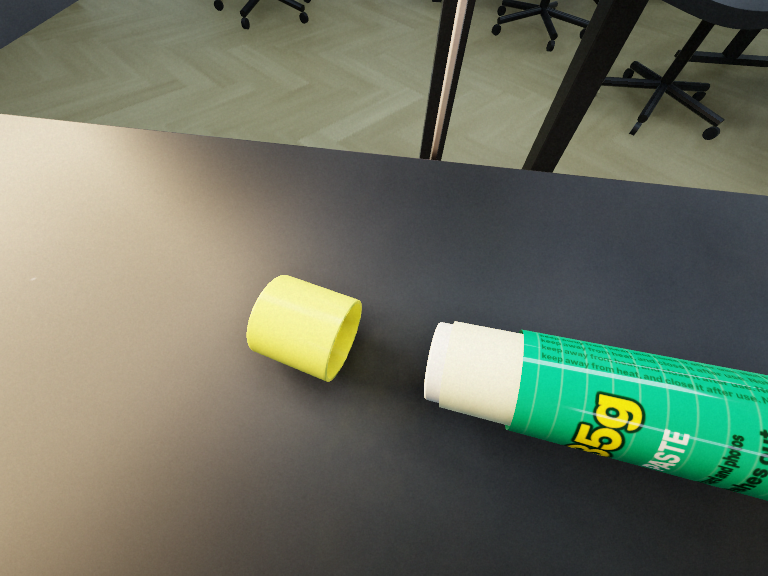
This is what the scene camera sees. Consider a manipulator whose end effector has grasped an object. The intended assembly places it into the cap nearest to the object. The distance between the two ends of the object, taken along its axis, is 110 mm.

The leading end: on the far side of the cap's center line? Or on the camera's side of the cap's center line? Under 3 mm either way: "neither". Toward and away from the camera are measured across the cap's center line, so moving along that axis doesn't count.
camera's side
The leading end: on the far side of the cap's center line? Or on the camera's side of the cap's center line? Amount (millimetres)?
6.3 mm to the camera's side
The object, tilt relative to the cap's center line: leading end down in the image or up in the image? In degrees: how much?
7° down
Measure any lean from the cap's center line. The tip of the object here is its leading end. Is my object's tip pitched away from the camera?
Yes.
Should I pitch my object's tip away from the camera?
No.
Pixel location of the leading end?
x=432, y=359
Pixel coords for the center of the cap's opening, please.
x=345, y=340
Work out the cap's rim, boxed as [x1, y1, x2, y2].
[327, 303, 360, 378]
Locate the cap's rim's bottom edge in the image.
x=330, y=378
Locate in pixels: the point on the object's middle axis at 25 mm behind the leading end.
x=514, y=378
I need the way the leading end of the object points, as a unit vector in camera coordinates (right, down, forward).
[-0.94, -0.16, 0.29]
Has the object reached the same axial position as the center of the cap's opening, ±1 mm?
no
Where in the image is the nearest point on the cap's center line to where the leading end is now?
x=427, y=371
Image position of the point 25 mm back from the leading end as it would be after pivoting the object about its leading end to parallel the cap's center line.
x=509, y=388
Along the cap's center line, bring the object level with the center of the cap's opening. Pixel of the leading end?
x=345, y=327
